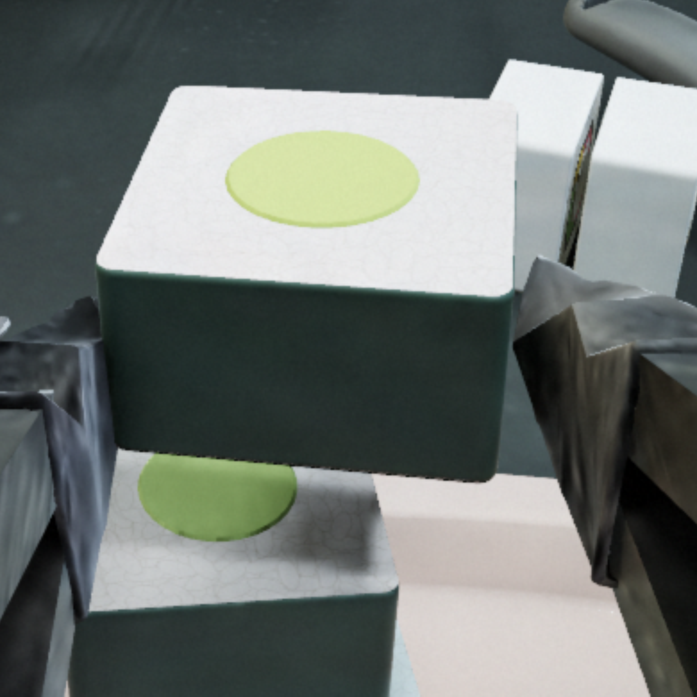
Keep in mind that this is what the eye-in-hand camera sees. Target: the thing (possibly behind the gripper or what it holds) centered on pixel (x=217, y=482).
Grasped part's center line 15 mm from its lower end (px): (321, 231)

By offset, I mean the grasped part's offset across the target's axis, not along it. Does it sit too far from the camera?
No.

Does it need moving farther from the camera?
Yes.
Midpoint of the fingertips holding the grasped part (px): (309, 314)
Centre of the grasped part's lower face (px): (320, 354)

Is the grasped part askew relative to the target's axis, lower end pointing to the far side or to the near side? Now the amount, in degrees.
1° to the near side

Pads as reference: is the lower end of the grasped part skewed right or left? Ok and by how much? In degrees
0°
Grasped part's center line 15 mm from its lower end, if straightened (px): (325, 233)

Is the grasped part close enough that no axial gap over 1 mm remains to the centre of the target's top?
No
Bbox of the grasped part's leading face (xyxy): [107, 248, 503, 489]
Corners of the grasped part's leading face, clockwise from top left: (182, 248), (503, 270), (496, 489), (107, 453)
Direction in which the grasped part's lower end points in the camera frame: [0.04, 0.84, 0.54]

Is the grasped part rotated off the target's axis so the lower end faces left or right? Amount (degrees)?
1° right
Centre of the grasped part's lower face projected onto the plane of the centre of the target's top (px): (314, 519)

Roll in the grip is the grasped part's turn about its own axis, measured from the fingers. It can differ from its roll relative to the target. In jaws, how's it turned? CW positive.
+11°

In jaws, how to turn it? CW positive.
-11°

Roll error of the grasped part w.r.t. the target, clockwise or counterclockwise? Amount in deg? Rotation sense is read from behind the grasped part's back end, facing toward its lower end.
15° clockwise

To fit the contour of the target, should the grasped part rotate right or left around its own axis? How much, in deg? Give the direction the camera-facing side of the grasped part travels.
15° right

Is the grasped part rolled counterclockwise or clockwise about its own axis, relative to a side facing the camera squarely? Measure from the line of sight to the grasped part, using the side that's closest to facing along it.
Clockwise
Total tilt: 2°
